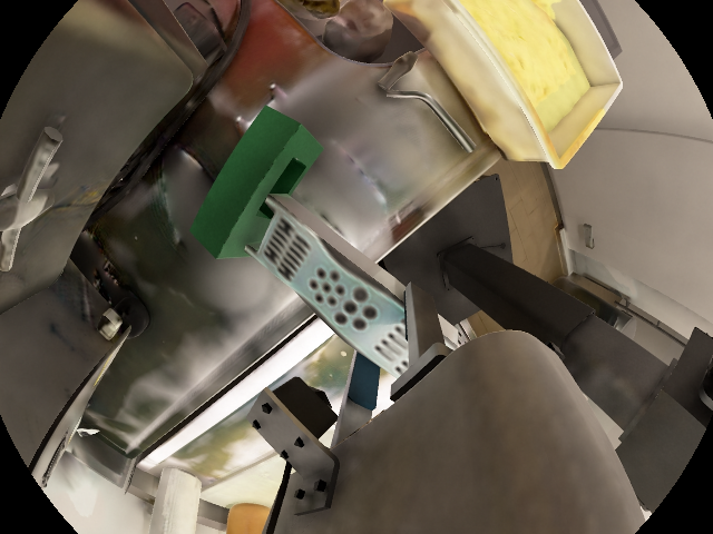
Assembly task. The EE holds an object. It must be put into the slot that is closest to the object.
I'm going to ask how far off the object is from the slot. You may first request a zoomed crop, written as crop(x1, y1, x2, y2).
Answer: crop(160, 70, 440, 350)
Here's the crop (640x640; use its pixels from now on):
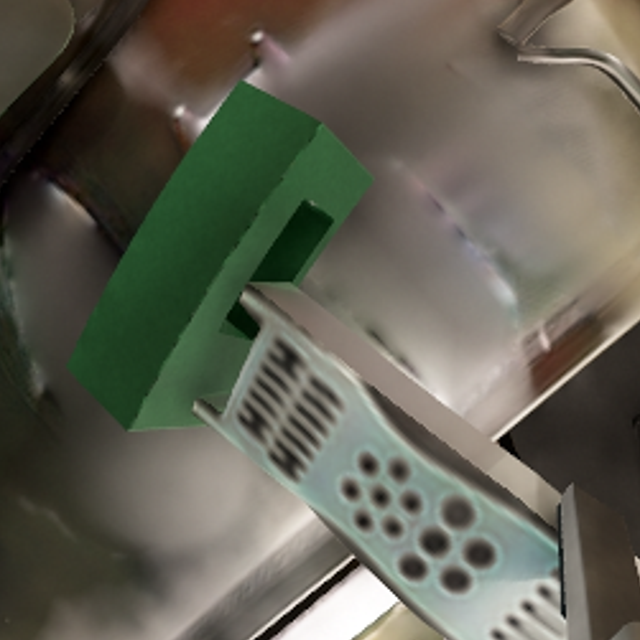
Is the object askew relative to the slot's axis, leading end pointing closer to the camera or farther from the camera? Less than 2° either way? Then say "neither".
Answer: neither
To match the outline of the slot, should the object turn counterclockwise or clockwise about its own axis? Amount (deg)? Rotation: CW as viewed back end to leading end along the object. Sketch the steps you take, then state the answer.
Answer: Across its leading end, its midline runs from [210, 407] to [269, 281]
Matched to the slot, that would run from [198, 409] to [280, 282]
So it's rolled about 15° counterclockwise
Answer: 15° clockwise
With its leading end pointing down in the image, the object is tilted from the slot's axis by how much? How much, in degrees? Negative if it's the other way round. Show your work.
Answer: Leading end at [237, 347]
50 mm back along its center line: [338, 433]
If it were straight, that would be at [340, 431]
The difference has a component of 3.1 px down in the image
At about 3.02 px/mm, that's 3.1 / 3.02 = 1.0 mm
Its back end leans asin(1.0 / 50) = 1° that way, so its leading end points up in the image
Answer: -1
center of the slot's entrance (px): [276, 272]
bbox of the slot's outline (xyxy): [214, 196, 336, 341]
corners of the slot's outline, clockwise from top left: [305, 196], [336, 218], [253, 341], [214, 333]
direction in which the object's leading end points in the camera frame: [-0.77, -0.62, 0.13]
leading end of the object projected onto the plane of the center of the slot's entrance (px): [227, 339]
